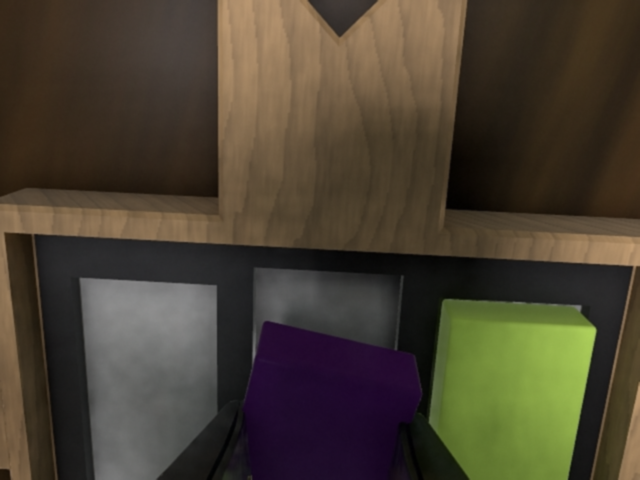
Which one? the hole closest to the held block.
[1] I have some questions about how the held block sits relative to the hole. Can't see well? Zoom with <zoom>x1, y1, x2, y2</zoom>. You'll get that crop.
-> <zoom>140, 100, 520, 480</zoom>
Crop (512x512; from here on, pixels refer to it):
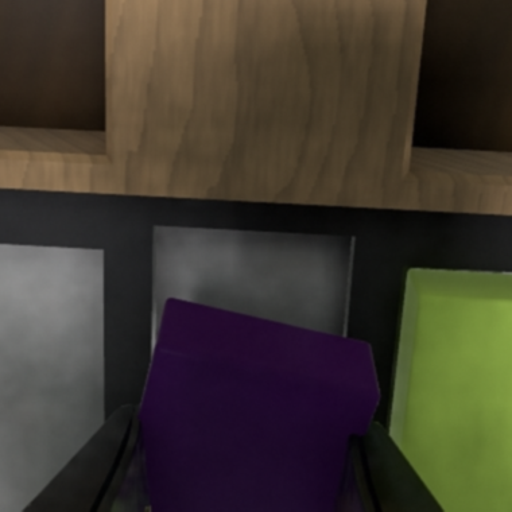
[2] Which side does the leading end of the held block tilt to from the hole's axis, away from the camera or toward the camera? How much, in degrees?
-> toward, 8°
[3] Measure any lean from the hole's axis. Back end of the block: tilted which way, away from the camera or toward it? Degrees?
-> Away from the camera, 8°
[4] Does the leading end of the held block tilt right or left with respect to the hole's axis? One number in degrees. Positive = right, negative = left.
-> -1
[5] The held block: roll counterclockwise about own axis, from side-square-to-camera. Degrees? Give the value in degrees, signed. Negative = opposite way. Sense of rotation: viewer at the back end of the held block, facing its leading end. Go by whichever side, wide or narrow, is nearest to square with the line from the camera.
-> -12
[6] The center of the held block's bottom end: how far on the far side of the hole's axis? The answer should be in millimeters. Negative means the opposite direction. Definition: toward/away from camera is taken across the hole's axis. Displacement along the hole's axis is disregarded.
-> 4.6
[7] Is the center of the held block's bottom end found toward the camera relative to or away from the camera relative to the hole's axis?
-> away
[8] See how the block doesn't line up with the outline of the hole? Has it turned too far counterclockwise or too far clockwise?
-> clockwise
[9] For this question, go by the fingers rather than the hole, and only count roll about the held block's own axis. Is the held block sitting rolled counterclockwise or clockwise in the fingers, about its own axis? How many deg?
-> clockwise, 12°
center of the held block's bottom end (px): [244, 399]
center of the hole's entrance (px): [249, 323]
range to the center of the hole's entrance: 11.9 cm
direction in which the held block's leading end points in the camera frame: [0.04, -0.41, 0.91]
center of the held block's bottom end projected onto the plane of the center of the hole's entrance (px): [248, 350]
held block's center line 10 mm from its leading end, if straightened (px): [241, 442]
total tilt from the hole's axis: 8°
